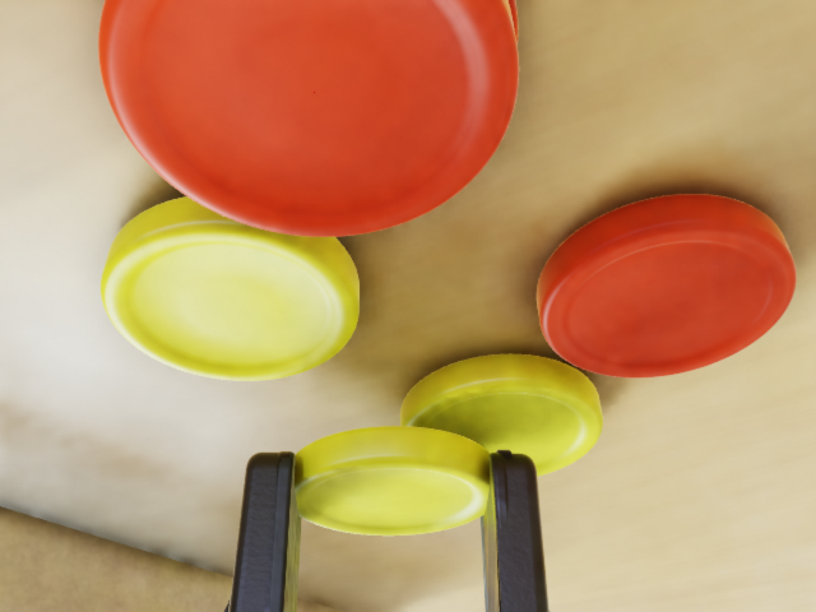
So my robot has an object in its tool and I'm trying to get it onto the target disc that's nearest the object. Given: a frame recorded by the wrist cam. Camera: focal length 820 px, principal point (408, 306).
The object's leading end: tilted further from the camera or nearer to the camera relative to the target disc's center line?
Nearer
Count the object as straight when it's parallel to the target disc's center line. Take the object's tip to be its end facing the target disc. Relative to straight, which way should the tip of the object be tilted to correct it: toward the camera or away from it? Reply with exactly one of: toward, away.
away
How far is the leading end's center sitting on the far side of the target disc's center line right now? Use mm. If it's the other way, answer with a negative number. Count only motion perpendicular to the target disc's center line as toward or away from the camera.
-1.1
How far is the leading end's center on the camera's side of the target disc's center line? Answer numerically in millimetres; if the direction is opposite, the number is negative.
1.1
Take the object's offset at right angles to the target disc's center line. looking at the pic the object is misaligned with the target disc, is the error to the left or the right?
to the left
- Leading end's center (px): (392, 467)
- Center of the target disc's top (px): (501, 439)
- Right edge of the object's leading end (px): (496, 463)
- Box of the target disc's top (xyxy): [400, 383, 604, 484]
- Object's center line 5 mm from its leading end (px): (392, 499)
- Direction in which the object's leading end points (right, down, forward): [-0.02, -0.83, 0.55]
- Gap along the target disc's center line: 4.7 mm
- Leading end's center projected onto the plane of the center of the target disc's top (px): (392, 441)
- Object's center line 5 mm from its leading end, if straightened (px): (392, 498)
